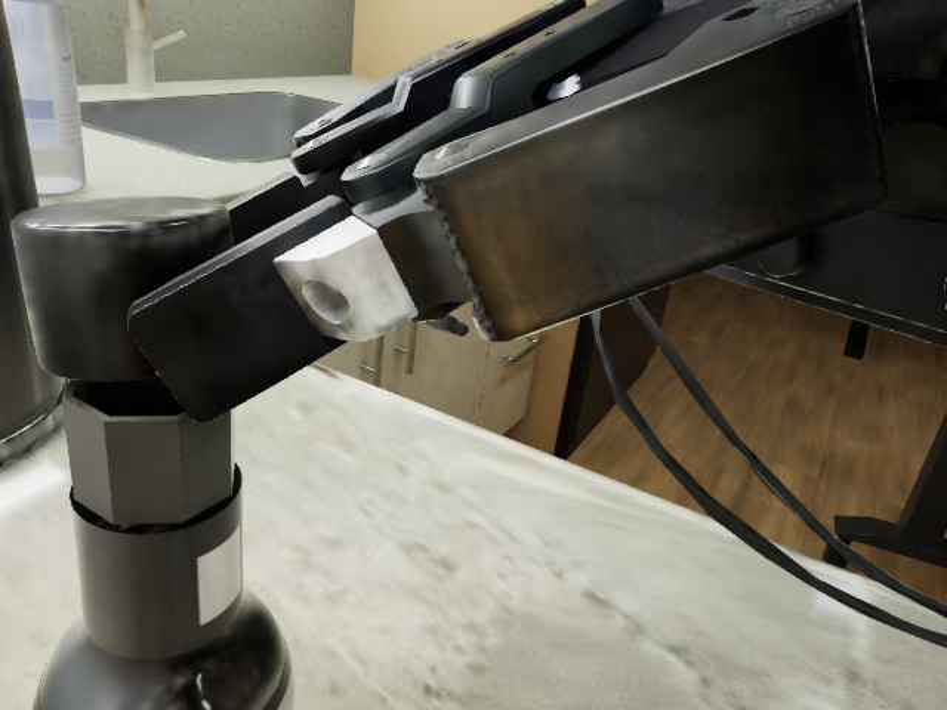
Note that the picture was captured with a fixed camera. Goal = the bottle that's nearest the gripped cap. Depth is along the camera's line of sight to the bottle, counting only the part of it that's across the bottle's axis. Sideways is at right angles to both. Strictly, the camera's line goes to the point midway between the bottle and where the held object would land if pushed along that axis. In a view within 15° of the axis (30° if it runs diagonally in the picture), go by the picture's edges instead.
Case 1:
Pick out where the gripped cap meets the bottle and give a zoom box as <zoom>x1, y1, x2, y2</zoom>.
<zoom>0, 200, 300, 500</zoom>
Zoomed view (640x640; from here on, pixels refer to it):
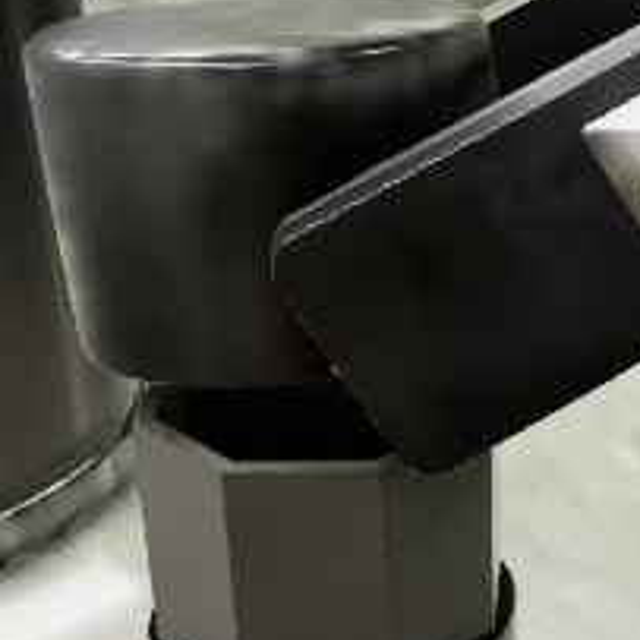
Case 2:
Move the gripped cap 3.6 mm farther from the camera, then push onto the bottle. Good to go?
No. That move goes the wrong way. Swing the gripped cap's top 4° right and 7° closer to the camera, pivoting on its lower end. Shift the gripped cap 3.6 mm closer to the camera. Then guide it straight on.
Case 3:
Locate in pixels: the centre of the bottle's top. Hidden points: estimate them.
(325,388)
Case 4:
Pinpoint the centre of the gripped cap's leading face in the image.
(313,315)
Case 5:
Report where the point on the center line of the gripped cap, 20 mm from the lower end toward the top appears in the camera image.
(276,75)
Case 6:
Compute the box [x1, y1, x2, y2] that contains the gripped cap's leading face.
[83, 254, 524, 392]
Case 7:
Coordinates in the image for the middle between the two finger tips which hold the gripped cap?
(321,287)
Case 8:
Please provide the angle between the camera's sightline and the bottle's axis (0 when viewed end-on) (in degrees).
62°
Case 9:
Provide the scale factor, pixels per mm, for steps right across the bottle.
13.2
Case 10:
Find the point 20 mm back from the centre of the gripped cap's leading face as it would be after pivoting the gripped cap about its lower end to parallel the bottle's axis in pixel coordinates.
(298,83)
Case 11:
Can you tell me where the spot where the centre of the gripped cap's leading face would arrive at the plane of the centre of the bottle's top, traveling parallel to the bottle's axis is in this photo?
(317,368)
